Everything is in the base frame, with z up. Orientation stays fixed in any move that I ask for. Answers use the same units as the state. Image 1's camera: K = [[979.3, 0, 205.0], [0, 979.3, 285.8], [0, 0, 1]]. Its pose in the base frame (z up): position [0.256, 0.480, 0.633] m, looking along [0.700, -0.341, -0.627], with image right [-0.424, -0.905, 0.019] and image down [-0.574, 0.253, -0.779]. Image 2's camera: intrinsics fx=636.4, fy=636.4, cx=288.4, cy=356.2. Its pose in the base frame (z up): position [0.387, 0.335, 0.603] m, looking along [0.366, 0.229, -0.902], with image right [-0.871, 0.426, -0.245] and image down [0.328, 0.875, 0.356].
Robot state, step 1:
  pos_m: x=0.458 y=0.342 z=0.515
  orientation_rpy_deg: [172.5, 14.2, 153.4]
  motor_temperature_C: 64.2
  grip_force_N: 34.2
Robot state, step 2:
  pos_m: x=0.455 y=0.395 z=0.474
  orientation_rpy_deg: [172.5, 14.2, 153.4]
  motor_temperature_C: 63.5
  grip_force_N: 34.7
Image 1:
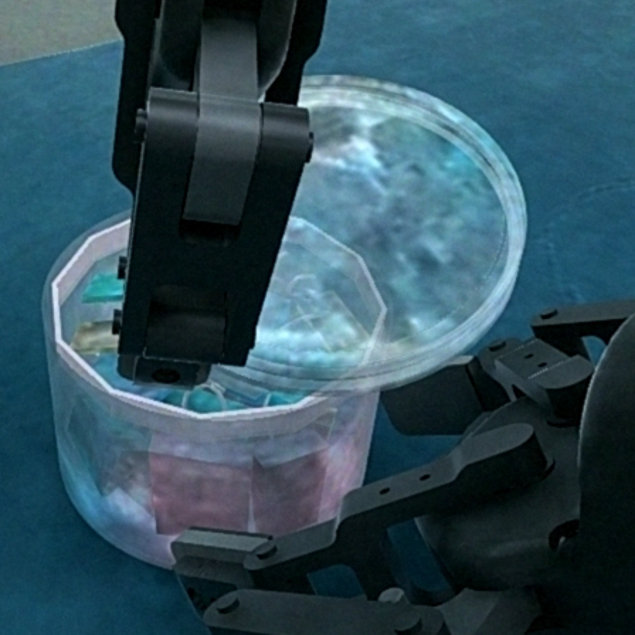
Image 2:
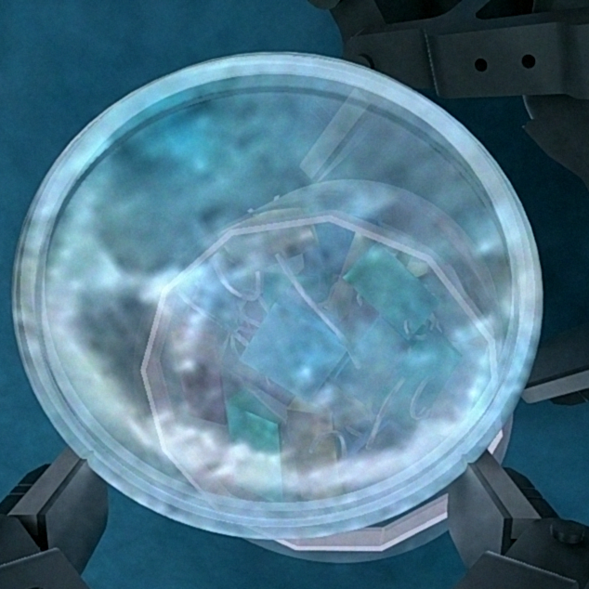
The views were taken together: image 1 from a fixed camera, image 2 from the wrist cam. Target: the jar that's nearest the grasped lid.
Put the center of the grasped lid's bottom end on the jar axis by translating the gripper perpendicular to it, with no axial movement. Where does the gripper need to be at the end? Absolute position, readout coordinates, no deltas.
x=0.465 y=0.422 z=0.474

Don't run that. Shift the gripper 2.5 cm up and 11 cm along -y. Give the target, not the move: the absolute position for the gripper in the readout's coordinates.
x=0.455 y=0.285 z=0.499
